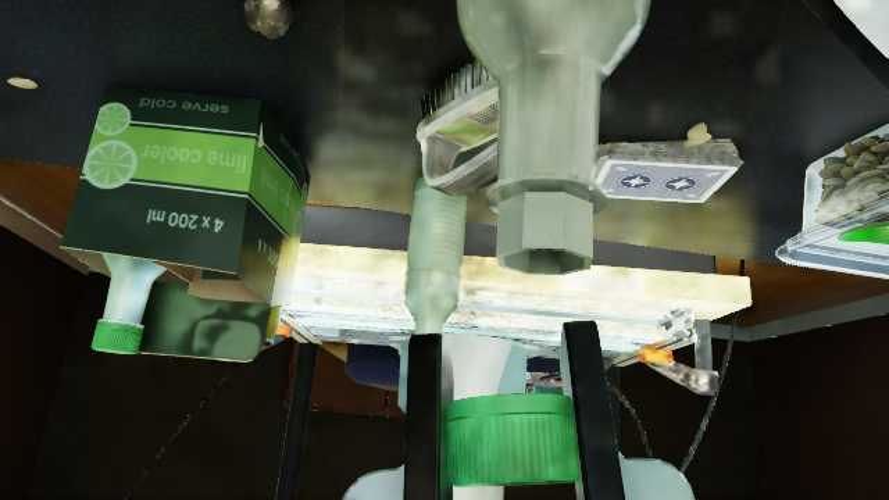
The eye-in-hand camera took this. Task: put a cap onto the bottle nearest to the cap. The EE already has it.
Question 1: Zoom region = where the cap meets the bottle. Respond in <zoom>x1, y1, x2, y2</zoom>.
<zoom>370, 90, 780, 500</zoom>
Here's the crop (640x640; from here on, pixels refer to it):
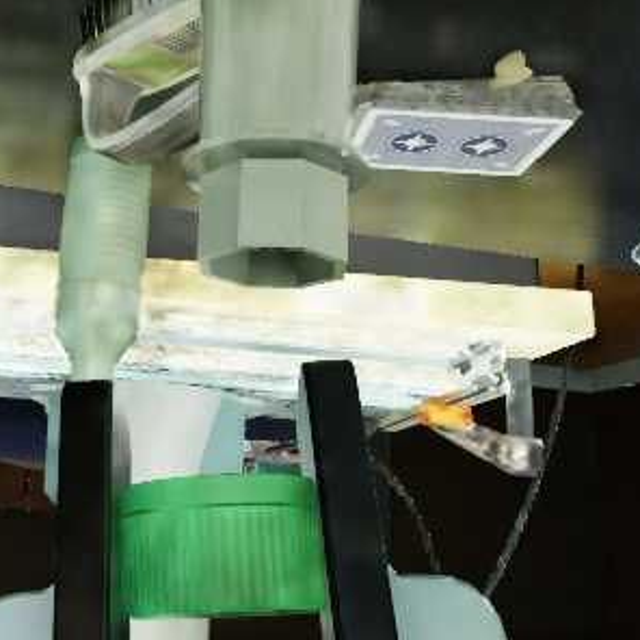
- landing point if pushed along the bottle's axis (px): [225, 275]
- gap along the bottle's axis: 29.2 mm
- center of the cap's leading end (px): [216, 487]
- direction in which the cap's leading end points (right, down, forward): [-0.04, -0.93, 0.37]

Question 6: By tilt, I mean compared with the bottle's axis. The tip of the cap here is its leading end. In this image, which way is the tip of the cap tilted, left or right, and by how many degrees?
Left, 7 degrees

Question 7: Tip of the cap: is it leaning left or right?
Left.
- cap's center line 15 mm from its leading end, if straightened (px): [210, 608]

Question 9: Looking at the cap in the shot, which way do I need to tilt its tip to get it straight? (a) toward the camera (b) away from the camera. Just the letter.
a

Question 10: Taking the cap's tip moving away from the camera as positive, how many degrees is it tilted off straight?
4°
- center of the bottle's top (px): [271, 269]

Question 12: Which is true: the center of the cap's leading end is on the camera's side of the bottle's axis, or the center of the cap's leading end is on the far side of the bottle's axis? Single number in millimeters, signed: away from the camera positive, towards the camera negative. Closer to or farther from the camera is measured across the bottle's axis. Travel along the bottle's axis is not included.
4.0

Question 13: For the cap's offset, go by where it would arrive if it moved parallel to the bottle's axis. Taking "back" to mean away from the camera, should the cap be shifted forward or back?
forward
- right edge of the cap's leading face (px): [315, 481]
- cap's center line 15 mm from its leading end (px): [225, 609]
